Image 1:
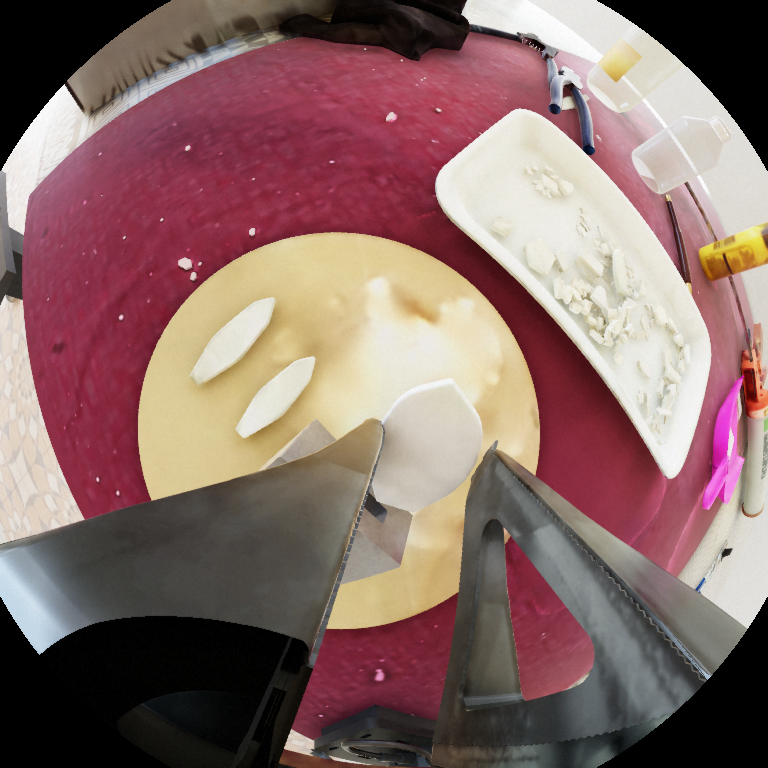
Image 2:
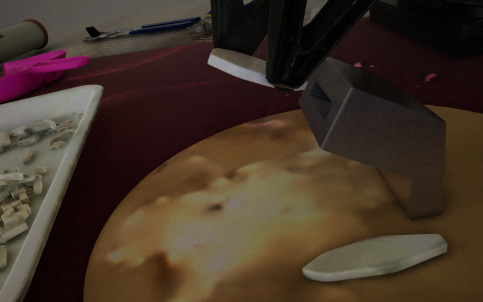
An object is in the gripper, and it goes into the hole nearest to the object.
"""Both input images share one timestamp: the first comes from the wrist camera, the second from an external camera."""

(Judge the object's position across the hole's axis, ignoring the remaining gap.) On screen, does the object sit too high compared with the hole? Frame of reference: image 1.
No
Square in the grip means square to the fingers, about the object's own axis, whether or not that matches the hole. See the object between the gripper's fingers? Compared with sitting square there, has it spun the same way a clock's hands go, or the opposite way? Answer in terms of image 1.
It has spun the same way as a clock's hands, by 4.6°.
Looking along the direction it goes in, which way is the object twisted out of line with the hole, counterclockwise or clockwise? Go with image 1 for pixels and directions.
It's twisted 1.8° counterclockwise out of line.
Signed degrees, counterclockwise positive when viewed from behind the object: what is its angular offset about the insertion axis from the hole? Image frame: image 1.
+1.8
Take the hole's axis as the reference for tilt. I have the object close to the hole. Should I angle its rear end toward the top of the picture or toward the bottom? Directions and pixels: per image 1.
Bottom
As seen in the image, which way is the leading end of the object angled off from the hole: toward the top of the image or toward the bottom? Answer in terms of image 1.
bottom
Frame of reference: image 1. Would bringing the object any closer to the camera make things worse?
No
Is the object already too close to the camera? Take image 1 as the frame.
No
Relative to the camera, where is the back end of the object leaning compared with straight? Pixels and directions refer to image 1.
Toward the camera
